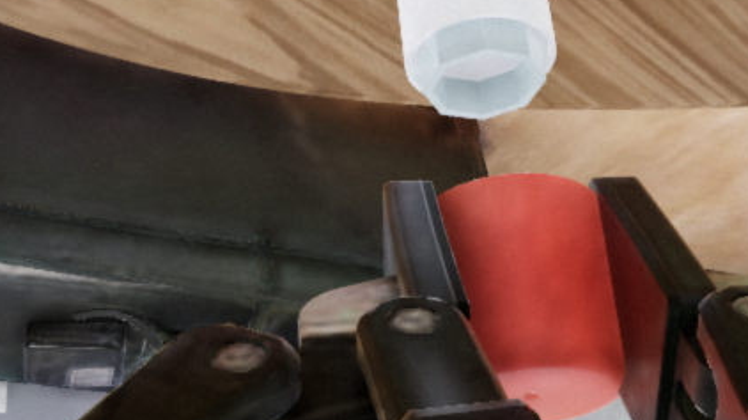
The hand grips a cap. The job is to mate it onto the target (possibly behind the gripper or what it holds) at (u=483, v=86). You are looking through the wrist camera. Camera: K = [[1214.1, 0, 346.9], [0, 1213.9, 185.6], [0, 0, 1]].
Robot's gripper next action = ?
It's lined up and straight, so guide it straight on.

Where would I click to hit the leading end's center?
(507, 219)

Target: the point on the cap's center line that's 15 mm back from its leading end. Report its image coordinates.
(520, 316)

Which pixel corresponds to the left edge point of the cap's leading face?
(415, 231)

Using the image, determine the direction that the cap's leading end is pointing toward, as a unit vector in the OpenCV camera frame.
[-0.05, -0.87, 0.50]

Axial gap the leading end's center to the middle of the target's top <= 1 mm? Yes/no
No

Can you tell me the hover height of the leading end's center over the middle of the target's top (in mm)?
24.4

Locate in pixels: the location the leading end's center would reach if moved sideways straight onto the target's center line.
(503, 226)
